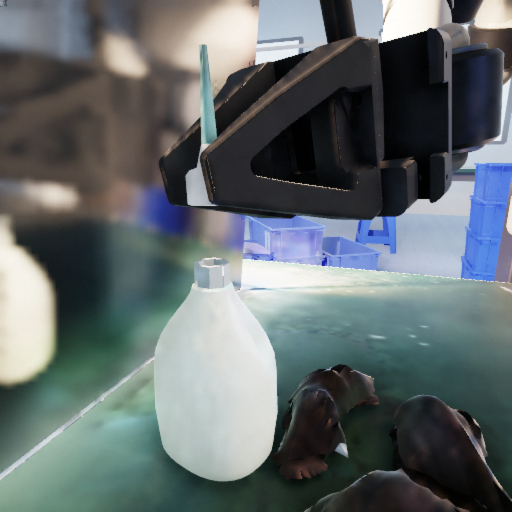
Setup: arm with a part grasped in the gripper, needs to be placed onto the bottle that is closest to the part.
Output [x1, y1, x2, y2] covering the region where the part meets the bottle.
[80, 20, 370, 310]
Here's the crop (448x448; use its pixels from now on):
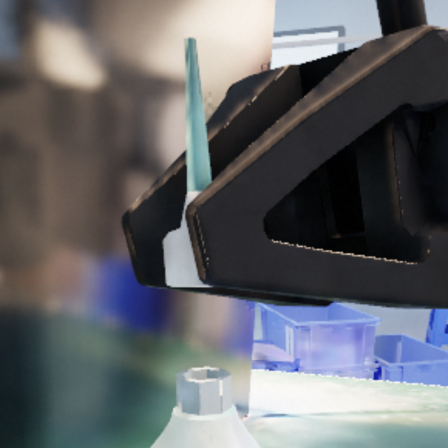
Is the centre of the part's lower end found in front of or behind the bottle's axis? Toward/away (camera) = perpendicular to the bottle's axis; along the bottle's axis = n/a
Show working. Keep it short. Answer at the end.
Bottom at (206, 284), bottle at (203, 374)
Gap along the axis ≈ 20.7 mm
Pushed straight on, it lands at (208, 379)
Its miss has a component of 5.7 px toward the viewer
Scale that way ≈ 1.24 px/mm
Offset = 5.7 / 1.24 = 4.6 mm
Final answer: in front
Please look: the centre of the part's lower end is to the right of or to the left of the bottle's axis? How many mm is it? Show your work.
Bottom at (206, 284), bottle at (203, 374)
Gap along the axis ≈ 20.7 mm
Pushed straight on, it lands at (208, 379)
Its miss has a component of 5.1 px to the right
Scale that way ≈ 4.56 px/mm
Offset = 5.1 / 4.56 = 1.1 mm
Final answer: right, 1.1 mm
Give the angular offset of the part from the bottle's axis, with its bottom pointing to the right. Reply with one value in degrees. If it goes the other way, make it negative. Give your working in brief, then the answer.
Bottom at (206, 284)
30 mm back along its center line: (196, 131)
If it were straight, that would be at (202, 130)
The difference has a component of 6.0 px to the left
At about 5.13 px/mm, that's 6.0 / 5.13 = 1.2 mm
Its rear end leans asin(1.2 / 30) = 2° that way, so its bottom points to the right
Final answer: 2
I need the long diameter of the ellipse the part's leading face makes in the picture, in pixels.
79 px
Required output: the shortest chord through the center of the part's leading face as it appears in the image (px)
6 px
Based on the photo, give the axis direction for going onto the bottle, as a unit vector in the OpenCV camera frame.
[0.00, 0.97, 0.25]
